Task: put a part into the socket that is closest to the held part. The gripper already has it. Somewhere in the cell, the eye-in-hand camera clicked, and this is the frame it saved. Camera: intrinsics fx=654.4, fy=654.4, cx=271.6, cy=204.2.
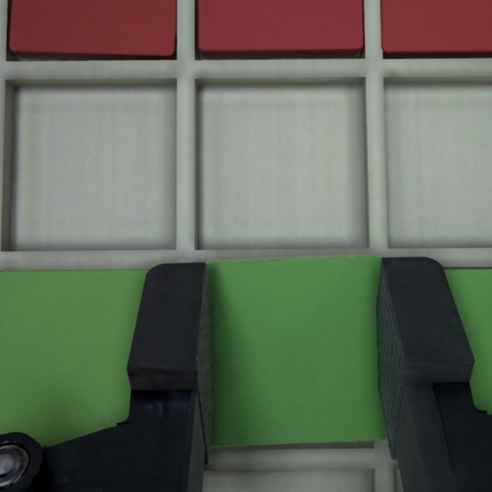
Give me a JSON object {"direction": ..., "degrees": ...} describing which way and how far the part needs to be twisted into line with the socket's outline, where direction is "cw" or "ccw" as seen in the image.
{"direction": "cw", "degrees": 1.7}
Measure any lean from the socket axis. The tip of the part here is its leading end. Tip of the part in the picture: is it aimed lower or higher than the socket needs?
higher
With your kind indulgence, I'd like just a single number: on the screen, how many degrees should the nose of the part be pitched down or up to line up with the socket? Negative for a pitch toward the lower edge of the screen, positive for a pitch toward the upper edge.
-5.7°
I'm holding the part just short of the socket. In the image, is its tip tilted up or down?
Up
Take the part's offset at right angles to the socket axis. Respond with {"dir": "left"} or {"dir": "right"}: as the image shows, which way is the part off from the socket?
{"dir": "right"}
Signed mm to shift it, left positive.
1.4 mm
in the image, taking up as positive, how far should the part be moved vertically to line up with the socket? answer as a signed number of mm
-2.2 mm
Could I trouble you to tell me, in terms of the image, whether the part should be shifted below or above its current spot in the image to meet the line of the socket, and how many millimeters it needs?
Below, 2.2 mm
